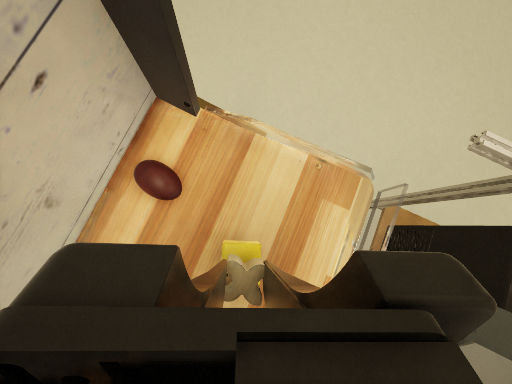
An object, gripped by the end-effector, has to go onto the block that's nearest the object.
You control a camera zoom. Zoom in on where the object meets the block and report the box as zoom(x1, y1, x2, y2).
zoom(180, 210, 300, 330)
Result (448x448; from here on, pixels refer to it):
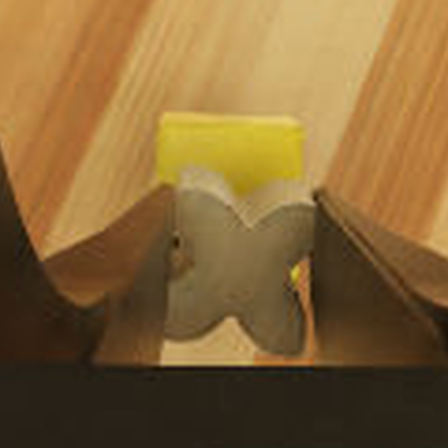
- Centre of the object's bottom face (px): [234, 237]
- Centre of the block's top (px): [228, 202]
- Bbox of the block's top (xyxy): [150, 121, 304, 283]
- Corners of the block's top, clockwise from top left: [159, 121], [304, 126], [299, 283], [150, 281]
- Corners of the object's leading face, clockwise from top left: [180, 162], [308, 181], [288, 312], [158, 294]
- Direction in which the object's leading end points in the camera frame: [-0.09, 0.12, 0.99]

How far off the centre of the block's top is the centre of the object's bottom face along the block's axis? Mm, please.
Unclear from nearly end-on: roughly 0 to 12 mm. A side view would help.
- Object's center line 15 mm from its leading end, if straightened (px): [238, 254]
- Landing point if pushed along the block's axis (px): [233, 233]

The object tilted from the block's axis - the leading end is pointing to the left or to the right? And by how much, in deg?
0.9 degrees right

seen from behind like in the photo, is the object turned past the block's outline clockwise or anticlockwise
clockwise

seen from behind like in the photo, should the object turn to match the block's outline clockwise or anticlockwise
anticlockwise

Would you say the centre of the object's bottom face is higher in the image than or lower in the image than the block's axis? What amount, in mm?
6 mm lower

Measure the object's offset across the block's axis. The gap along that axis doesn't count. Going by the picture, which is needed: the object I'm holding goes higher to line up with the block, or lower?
higher

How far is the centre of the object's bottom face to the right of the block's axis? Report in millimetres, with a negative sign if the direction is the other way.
1

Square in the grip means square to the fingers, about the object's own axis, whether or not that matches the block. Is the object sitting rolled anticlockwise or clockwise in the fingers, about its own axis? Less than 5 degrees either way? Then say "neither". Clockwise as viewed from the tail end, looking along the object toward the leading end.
Clockwise
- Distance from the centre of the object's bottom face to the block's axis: 6 mm
